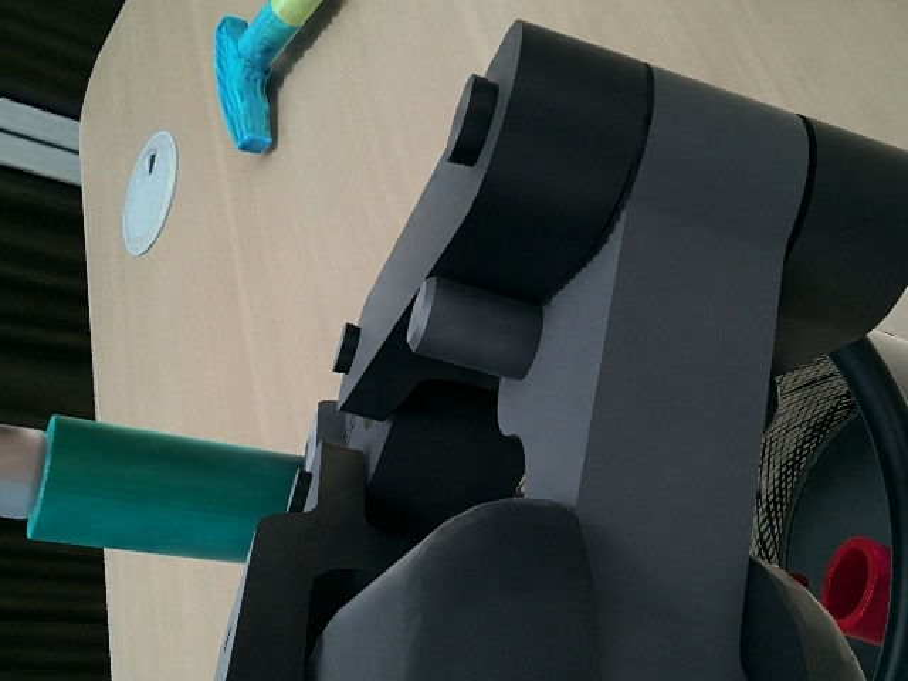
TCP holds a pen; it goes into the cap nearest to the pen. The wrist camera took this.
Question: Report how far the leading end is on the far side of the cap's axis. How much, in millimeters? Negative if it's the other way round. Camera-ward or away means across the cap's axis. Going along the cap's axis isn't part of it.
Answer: 6.9
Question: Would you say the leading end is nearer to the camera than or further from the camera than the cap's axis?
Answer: further
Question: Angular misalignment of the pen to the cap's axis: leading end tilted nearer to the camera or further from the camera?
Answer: further
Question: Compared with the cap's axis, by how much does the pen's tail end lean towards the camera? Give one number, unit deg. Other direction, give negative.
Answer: 18
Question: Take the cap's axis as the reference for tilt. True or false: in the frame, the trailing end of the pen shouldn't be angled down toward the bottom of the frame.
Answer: True
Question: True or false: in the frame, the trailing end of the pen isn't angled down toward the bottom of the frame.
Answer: False
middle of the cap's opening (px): (846, 583)
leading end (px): (805, 584)
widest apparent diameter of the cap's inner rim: 73 px
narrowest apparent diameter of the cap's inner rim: 37 px
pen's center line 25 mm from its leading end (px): (691, 568)
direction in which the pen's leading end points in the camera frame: [0.89, 0.20, 0.40]
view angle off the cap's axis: 62°
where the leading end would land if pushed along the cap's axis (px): (823, 591)
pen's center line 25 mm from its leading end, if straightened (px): (674, 538)
